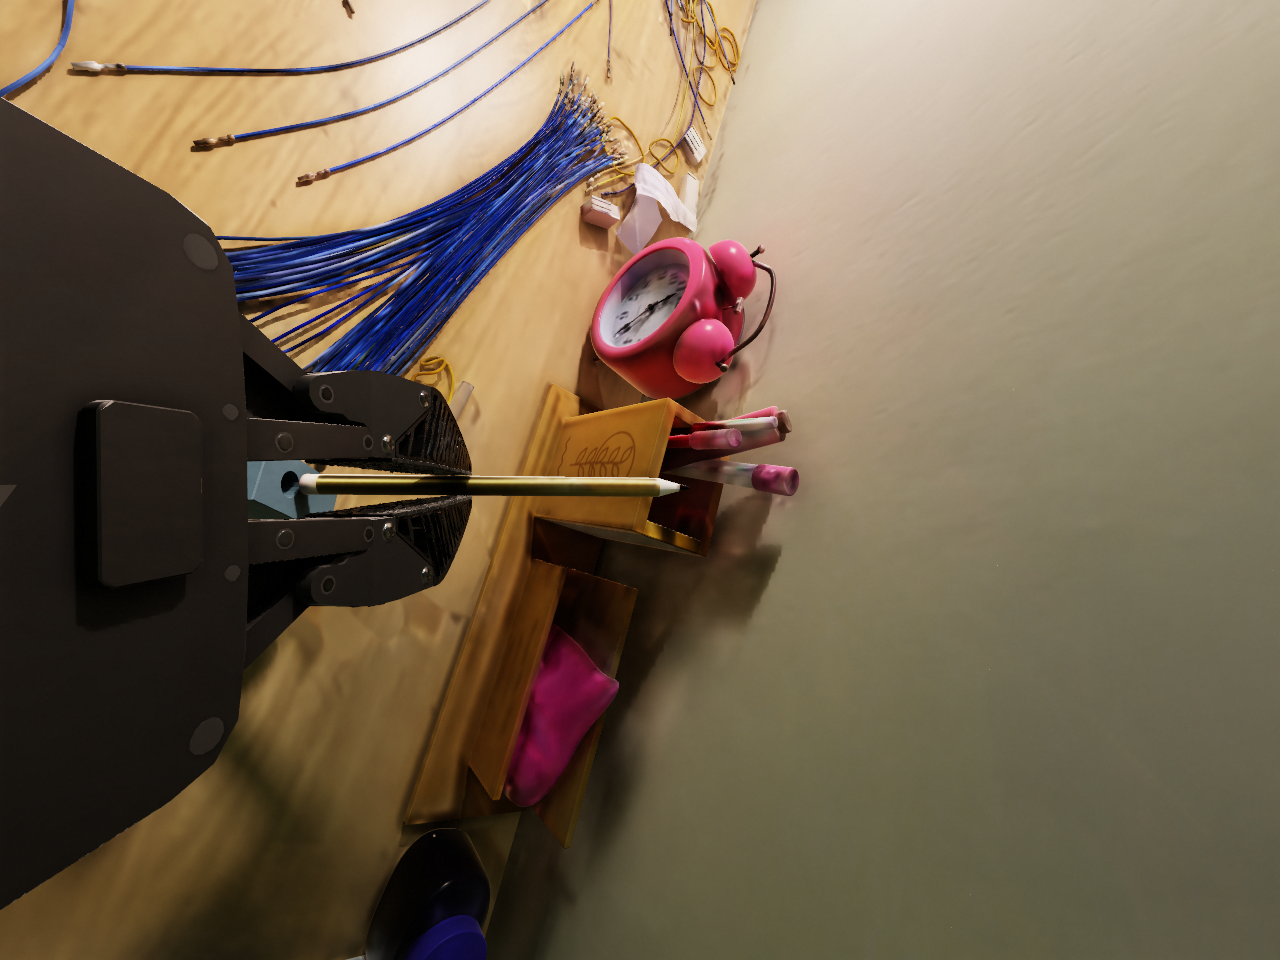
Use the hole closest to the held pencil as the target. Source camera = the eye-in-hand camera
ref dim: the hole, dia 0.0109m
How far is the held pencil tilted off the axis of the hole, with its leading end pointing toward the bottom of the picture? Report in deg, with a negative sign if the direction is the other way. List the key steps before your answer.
Leading end at (303, 484)
50 mm back along its center line: (430, 485)
If it were straight, that would be at (429, 485)
The difference has a component of 0.2 px toward the top of the picture
At about 2.34 px/mm, that's 0.2 / 2.34 = 0.1 mm
Its rear end leans asin(0.1 / 50) = 0° that way
Final answer: 0

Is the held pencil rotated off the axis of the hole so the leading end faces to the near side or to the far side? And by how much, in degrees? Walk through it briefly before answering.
If it were straight, the held pencil would be seen about 59° from end-on
It's seen about 60° from end-on
Its rear end leans 60 - 59 = 1° to the far side, so its leading end points to the near side
Final answer: near side, 1 degree

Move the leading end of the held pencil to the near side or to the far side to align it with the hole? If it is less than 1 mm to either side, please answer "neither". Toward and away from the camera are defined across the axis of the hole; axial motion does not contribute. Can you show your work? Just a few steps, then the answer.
Leading end at (303, 484), hole at (290, 484)
Gap along the axis ≈ 2.0 mm
Pushed straight in, it lands at (298, 484)
Its miss has a component of 8.5 px to the far side
Scale that way ≈ 1.64 px/mm
Offset = 8.5 / 1.64 = 5.2 mm
Final answer: near side
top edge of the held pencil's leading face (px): (304, 473)
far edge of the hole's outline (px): (299, 484)
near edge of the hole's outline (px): (280, 484)
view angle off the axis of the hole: 58 degrees
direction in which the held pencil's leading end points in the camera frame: [-0.99, -0.01, -0.12]
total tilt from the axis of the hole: 1 degree
